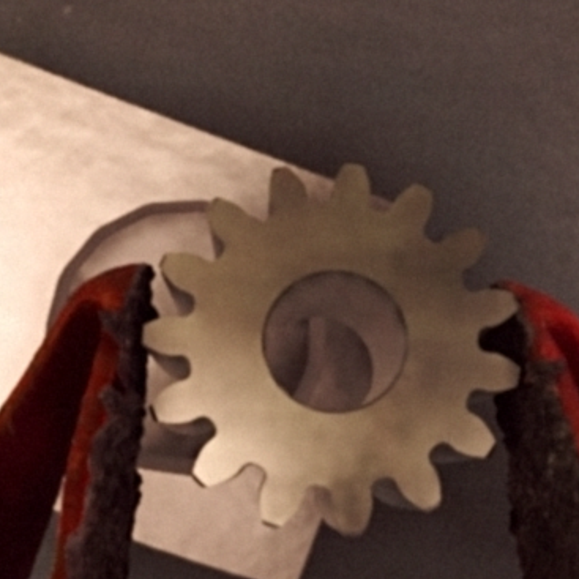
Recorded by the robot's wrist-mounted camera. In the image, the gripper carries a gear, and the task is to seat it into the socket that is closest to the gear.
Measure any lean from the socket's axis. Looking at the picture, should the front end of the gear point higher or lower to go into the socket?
higher
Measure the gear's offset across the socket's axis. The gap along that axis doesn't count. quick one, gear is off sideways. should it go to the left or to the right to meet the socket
to the left
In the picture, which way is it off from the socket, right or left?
right
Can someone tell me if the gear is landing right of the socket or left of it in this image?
It's landing right of it.
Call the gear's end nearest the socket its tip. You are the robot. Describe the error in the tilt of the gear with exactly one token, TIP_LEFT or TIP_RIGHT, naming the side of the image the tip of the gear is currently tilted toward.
TIP_RIGHT
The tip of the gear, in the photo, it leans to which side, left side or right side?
right
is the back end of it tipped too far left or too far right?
left
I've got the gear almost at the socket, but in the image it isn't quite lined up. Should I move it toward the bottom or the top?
top
